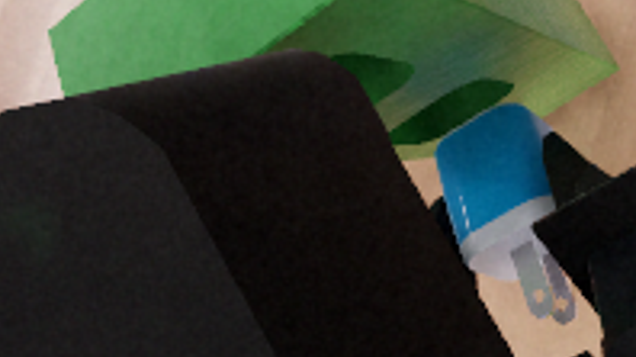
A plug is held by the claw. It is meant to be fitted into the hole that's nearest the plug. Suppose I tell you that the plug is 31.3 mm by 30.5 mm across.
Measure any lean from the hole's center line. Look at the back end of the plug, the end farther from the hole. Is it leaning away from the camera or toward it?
Toward it
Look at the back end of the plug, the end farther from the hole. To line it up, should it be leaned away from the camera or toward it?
Away
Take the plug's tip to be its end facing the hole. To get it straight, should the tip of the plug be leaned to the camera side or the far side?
Lean it 20° to the camera side.
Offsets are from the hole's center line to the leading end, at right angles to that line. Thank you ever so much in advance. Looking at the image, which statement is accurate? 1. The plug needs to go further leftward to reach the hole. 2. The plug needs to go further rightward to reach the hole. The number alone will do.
1
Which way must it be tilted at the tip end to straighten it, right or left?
left
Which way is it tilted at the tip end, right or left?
right
